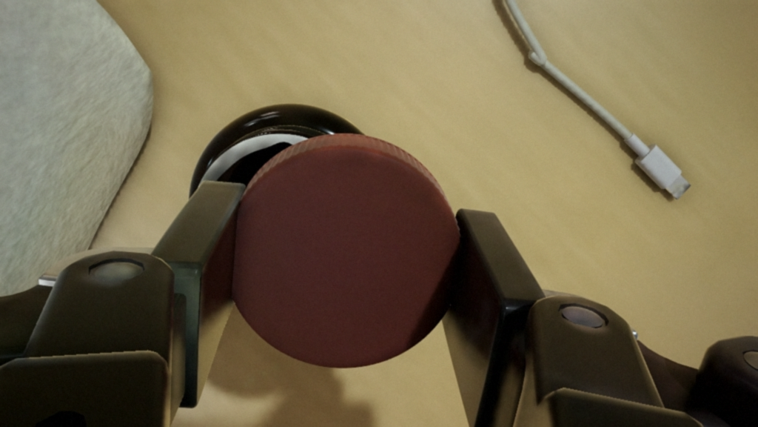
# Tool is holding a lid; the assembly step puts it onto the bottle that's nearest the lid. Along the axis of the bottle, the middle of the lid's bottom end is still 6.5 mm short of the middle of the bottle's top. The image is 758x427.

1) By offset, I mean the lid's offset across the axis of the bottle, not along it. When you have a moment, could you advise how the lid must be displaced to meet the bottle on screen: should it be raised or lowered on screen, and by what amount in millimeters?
Raised, 2.4 mm
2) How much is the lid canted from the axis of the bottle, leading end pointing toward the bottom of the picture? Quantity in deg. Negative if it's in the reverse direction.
-9
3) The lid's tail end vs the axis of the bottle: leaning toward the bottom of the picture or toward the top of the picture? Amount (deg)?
Down, 9°
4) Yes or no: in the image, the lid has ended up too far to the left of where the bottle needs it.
No
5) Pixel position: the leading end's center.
(344, 242)
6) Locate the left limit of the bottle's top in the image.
(189, 225)
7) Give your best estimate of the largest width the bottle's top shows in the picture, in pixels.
182 px
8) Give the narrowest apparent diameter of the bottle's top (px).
175 px
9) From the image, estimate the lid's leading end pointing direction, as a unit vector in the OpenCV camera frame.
[-0.05, -0.31, 0.95]
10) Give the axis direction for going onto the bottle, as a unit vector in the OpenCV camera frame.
[-0.05, -0.15, 0.99]
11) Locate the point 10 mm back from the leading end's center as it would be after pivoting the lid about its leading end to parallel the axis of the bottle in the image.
(344, 254)
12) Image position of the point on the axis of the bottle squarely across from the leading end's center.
(277, 230)
